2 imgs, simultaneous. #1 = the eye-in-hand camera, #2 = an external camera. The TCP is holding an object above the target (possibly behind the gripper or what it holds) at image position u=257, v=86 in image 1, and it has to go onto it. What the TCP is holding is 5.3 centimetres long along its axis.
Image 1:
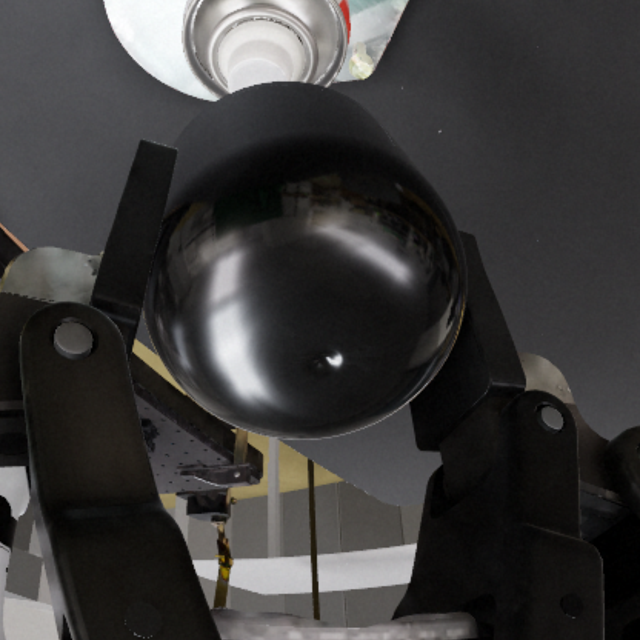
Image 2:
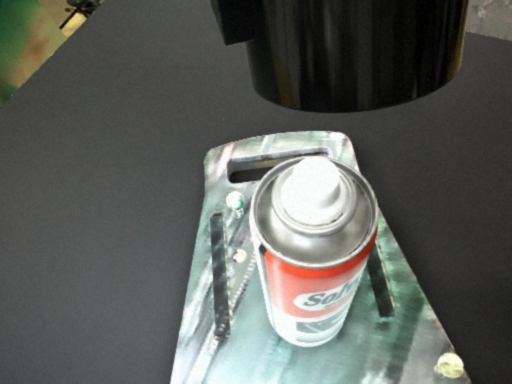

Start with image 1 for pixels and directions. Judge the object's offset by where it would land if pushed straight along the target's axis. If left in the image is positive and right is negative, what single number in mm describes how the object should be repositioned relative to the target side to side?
+8.6 mm

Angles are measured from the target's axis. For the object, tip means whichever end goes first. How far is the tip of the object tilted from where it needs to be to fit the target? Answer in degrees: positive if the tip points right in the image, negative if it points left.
-6°

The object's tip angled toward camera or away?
away

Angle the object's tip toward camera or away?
toward

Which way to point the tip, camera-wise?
Toward the camera.
